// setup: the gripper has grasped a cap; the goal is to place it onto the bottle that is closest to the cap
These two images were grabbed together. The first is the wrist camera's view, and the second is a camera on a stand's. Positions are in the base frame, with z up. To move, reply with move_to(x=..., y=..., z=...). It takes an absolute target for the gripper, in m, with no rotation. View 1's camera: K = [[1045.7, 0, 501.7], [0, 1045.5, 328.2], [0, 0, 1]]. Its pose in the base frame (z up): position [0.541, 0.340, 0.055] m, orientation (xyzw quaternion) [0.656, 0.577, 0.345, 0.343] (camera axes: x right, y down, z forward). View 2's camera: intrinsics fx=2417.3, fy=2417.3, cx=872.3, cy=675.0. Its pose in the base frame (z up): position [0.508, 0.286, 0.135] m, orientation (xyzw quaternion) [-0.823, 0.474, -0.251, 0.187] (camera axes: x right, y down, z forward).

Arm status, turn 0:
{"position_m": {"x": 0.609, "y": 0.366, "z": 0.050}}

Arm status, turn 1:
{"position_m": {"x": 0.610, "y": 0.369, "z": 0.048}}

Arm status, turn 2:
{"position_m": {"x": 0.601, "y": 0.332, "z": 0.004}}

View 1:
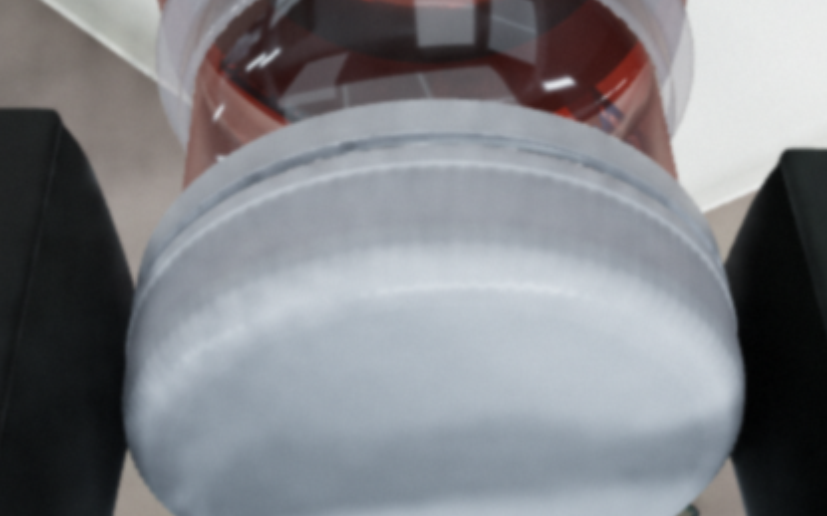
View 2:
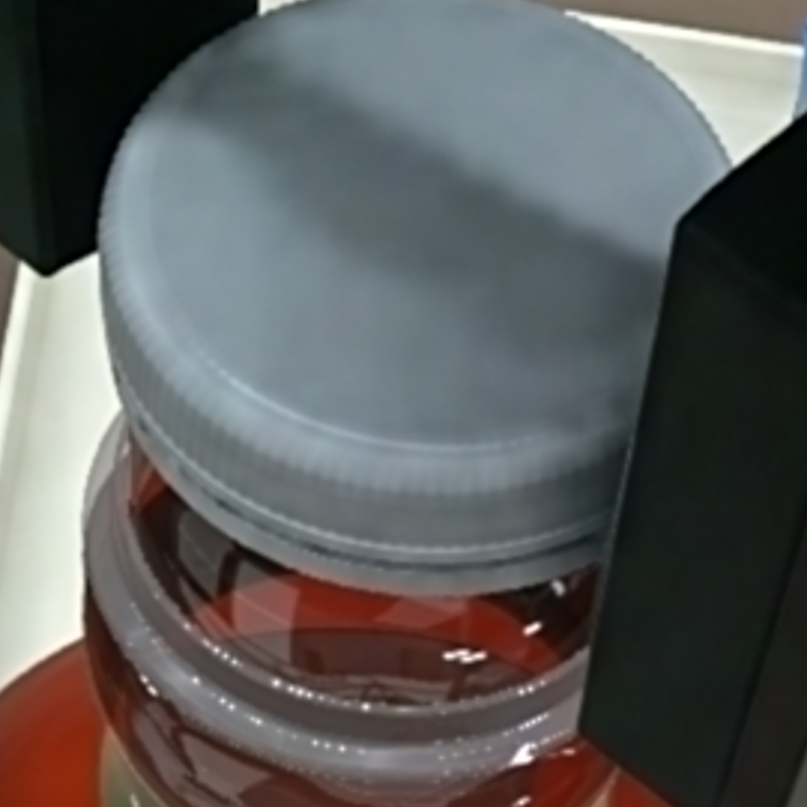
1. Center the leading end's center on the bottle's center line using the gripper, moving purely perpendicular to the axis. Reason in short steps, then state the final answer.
Now at {"x": 0.601, "y": 0.332, "z": 0.004}
Move by {"x": -0.002, "y": 0.000, "z": 0.000}
x: 0.601 - 0.002 = 0.599
y: 0.332 + 0.000 = 0.332
z: 0.004 + 0.000 = 0.004
So: move_to(x=0.599, y=0.332, z=0.004)

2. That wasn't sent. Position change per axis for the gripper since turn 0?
{"x": -0.008, "y": -0.034, "z": -0.046}
